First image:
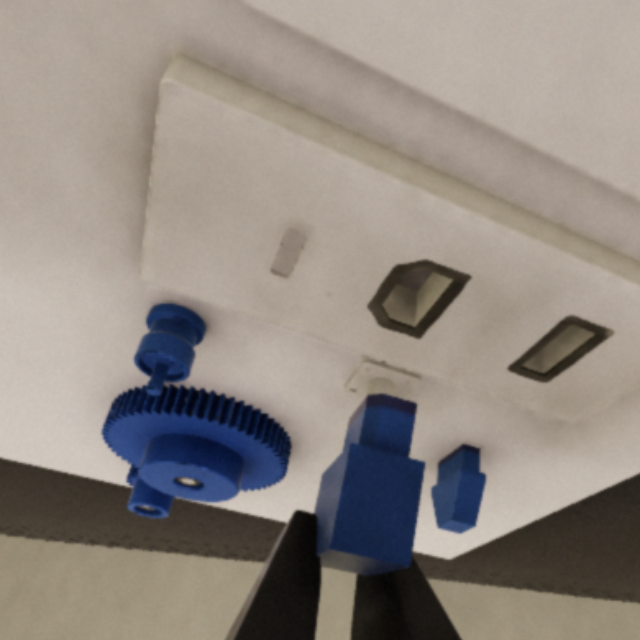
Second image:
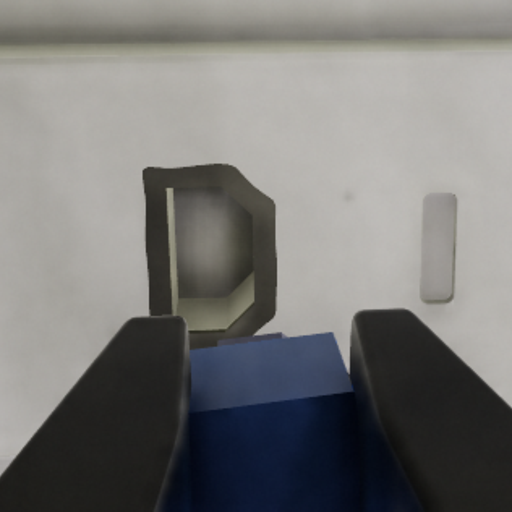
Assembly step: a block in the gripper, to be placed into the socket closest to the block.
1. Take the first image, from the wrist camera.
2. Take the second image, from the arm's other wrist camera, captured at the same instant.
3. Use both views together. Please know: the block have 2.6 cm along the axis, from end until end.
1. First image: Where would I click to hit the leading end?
(379, 413)
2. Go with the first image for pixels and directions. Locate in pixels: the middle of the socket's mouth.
(413, 299)
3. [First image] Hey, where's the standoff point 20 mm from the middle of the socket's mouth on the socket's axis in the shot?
(406, 377)
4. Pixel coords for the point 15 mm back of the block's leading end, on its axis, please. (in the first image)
(364, 496)
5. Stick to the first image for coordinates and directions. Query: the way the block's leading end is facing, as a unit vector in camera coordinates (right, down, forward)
[0.17, -0.90, 0.40]
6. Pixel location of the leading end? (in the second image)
(271, 420)
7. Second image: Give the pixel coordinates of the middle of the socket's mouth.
(211, 261)
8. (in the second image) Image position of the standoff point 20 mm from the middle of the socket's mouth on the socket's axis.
(205, 328)
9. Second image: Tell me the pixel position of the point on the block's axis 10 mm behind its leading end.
(275, 461)
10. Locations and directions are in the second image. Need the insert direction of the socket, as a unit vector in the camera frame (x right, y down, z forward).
[-0.08, -0.30, 0.95]
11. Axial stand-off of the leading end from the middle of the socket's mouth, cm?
3.21 cm
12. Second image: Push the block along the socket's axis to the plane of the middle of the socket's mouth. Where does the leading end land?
(264, 293)
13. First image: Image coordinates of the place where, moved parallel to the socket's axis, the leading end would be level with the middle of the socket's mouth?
(395, 276)
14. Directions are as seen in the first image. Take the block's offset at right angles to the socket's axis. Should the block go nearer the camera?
No
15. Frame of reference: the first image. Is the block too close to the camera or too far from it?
Too close
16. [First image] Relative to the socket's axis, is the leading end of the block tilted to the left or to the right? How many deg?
4° right
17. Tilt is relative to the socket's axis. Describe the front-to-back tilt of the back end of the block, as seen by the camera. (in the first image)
Leaning away from the camera
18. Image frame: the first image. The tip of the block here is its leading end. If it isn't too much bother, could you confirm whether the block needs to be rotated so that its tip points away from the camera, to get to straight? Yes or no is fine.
Yes
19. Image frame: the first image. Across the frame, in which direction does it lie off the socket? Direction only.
left
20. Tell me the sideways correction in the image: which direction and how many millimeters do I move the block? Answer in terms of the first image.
Right, 4.2 mm
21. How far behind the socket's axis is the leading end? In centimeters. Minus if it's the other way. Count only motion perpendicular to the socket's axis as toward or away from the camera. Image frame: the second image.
0.40
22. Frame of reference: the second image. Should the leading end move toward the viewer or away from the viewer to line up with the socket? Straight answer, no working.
toward
